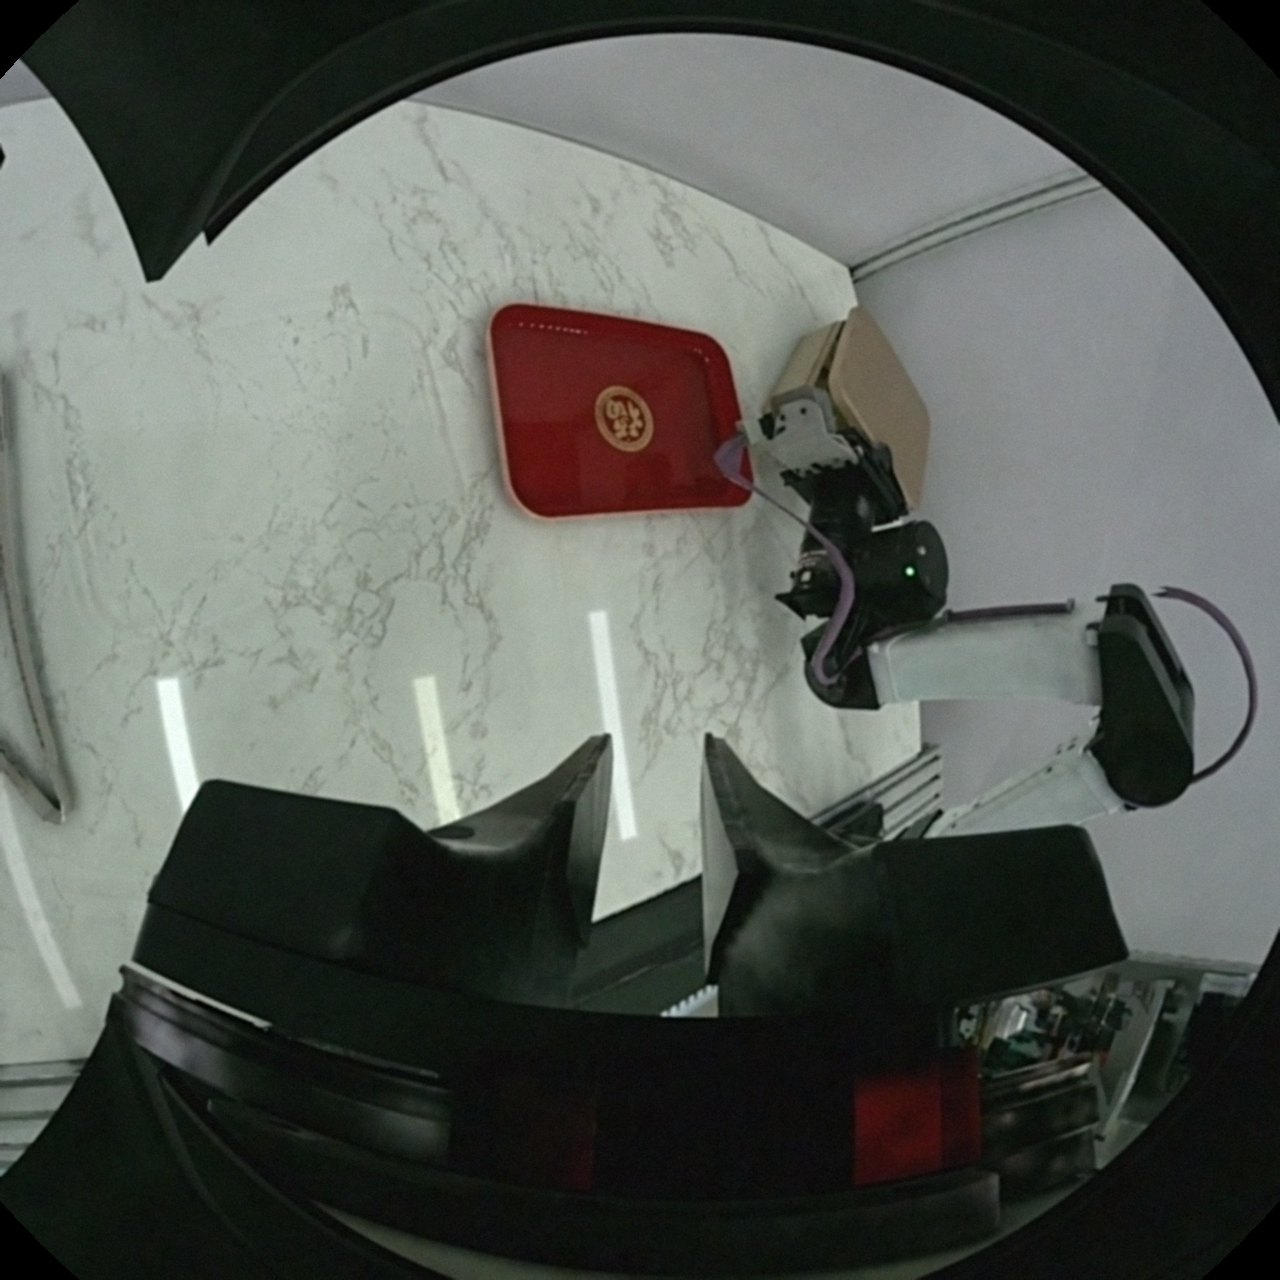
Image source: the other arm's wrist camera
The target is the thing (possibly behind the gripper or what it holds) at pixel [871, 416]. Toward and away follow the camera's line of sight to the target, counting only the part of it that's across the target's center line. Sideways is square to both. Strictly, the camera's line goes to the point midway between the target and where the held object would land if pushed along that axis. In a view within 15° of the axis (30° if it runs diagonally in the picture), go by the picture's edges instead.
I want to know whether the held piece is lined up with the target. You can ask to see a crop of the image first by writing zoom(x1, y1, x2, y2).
zoom(740, 270, 1080, 610)
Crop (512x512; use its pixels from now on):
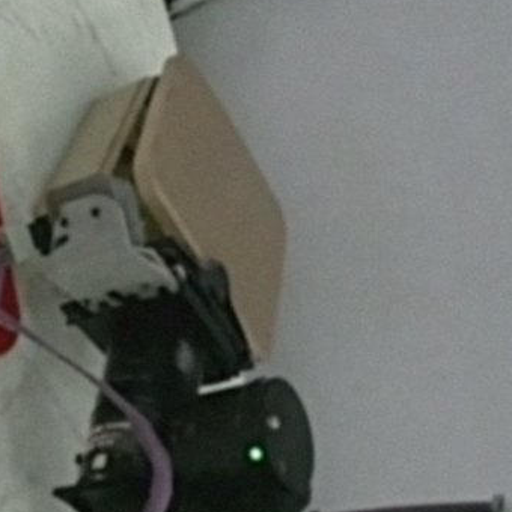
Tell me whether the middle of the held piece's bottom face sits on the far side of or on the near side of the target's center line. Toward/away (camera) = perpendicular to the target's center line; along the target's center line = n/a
far side
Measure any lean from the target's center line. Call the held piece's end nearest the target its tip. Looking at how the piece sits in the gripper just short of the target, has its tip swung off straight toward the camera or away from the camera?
Its tip has swung 4° toward the camera.
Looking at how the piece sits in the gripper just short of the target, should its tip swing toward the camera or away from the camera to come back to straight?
Its tip should swing 4° away from the camera.
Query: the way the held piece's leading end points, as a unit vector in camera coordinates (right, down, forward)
[-0.64, 0.06, 0.76]
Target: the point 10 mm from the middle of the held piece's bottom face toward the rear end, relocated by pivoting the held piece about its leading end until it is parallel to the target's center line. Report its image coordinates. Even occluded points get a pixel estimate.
[226, 200]
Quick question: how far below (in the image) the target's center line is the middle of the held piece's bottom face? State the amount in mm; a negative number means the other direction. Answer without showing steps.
-8.1
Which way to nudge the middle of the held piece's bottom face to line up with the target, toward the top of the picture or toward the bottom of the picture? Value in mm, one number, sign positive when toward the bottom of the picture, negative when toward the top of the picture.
8.1
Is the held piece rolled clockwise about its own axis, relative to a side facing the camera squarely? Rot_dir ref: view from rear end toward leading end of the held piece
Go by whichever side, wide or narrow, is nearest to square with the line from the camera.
no
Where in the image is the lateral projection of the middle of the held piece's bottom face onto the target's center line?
[212, 216]
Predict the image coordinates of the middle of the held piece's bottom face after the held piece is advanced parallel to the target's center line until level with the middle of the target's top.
[200, 208]
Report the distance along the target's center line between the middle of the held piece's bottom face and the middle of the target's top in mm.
12.5 mm
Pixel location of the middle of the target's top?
[198, 220]
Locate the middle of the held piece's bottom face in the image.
[214, 204]
